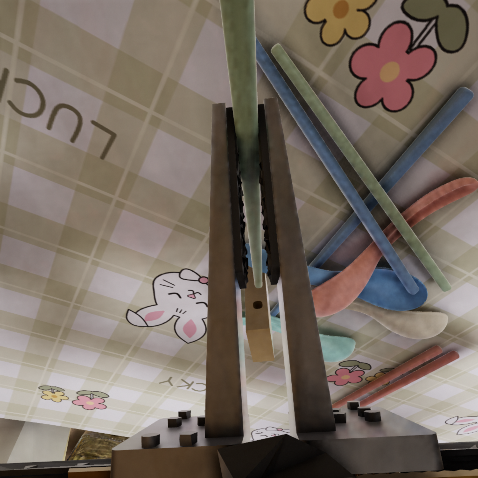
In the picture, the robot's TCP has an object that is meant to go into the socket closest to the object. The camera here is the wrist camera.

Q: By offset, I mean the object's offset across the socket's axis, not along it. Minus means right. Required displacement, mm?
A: 2.7 mm
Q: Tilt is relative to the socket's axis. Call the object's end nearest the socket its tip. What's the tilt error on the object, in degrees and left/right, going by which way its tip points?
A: 2° left
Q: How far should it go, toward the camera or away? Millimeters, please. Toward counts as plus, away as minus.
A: +1.7 mm
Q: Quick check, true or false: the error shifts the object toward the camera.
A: False
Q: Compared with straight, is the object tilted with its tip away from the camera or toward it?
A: It's tilted with its tip away from the camera.
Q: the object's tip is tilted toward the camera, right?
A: no
